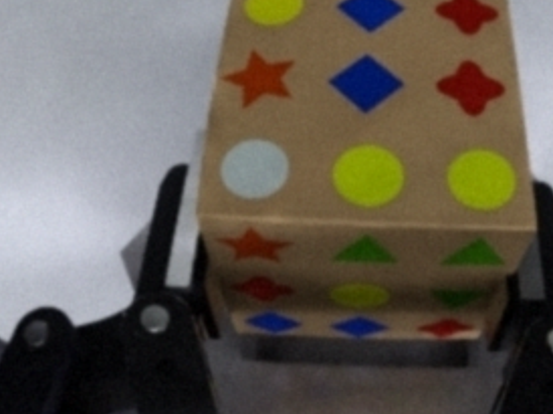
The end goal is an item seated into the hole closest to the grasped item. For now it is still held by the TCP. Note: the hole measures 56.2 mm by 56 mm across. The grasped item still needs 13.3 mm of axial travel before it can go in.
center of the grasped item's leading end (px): (362, 229)
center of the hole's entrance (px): (364, 262)
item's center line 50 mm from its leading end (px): (364, 100)
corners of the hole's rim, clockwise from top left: (264, 171), (470, 177), (482, 368), (238, 360)
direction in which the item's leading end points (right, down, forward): [-0.05, 0.53, 0.85]
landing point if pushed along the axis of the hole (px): (362, 260)
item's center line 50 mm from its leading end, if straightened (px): (363, 72)
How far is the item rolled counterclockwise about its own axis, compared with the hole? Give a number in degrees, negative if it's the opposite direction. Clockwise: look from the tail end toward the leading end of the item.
1
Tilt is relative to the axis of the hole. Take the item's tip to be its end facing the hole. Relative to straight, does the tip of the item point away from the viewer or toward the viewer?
away
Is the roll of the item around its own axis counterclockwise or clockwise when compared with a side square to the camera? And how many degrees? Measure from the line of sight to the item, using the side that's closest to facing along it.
0°
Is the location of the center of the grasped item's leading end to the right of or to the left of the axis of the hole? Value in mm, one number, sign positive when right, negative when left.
0
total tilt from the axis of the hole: 8°
